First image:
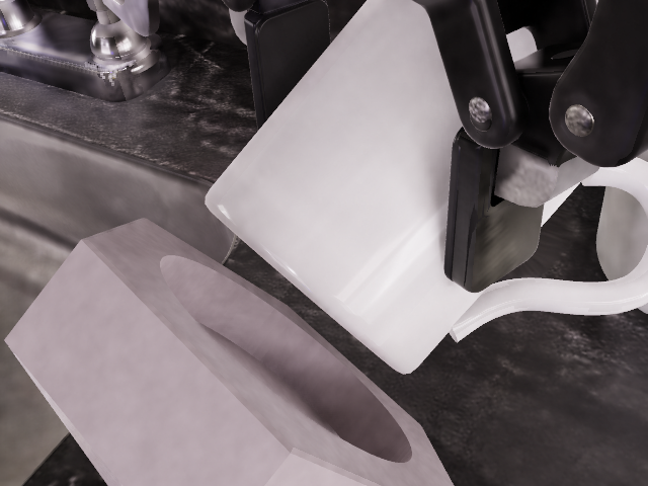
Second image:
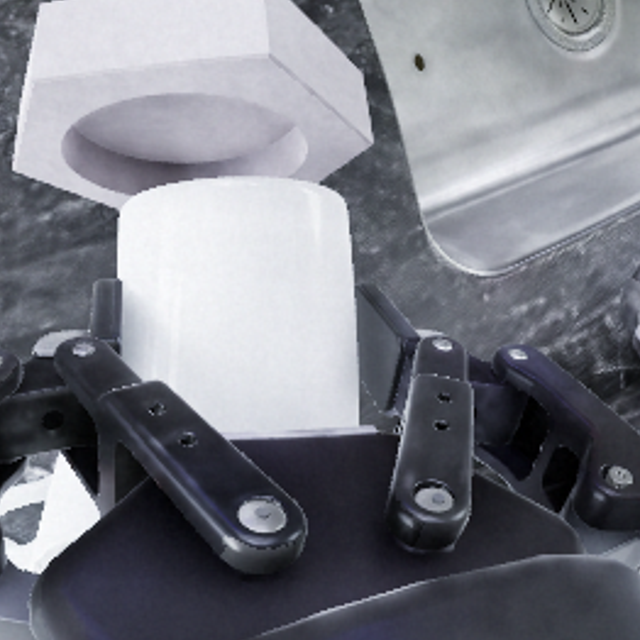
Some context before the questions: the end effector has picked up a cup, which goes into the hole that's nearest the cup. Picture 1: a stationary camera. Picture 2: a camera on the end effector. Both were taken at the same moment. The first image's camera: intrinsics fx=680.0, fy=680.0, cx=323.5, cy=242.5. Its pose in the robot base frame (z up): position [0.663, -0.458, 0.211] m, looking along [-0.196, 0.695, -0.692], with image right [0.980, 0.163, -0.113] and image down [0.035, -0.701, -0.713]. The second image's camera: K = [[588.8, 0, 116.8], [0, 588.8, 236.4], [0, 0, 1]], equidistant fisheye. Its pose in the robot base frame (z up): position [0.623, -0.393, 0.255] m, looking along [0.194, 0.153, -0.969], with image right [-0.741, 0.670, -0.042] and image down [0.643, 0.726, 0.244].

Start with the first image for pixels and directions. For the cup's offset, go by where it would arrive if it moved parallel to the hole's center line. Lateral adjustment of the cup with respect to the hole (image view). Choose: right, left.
Right
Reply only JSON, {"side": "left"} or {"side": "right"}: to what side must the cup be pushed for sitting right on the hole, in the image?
{"side": "right"}
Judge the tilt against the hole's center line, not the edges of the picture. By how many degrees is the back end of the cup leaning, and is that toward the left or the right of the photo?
2°, toward the right.
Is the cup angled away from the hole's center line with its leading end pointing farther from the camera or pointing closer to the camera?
Closer
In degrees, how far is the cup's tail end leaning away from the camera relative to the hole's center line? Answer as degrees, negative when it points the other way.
6
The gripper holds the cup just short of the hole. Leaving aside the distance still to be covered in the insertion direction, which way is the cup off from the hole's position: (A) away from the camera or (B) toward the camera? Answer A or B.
A
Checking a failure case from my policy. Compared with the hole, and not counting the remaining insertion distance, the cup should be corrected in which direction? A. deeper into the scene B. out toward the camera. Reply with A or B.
B
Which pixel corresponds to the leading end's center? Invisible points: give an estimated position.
(302, 289)
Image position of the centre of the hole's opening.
(289, 351)
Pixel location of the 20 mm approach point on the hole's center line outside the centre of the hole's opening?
(344, 281)
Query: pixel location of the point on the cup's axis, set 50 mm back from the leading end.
(432, 138)
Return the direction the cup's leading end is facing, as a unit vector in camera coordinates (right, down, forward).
[-0.65, 0.76, -0.06]
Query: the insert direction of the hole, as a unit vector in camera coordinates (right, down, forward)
[-0.62, 0.79, 0.05]
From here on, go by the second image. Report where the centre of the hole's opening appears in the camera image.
(184, 157)
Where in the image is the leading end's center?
(232, 206)
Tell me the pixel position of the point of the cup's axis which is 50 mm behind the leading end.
(235, 380)
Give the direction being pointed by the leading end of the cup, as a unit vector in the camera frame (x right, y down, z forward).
[0.01, -0.98, 0.19]
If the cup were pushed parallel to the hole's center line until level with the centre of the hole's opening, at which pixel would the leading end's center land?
(232, 173)
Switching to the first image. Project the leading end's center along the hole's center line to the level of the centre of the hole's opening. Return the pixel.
(276, 323)
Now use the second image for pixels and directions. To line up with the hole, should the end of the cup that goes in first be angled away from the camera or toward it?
away
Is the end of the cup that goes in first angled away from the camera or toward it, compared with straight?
toward
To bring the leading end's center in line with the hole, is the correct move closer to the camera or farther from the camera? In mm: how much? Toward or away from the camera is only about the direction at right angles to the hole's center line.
Closer, 12 mm
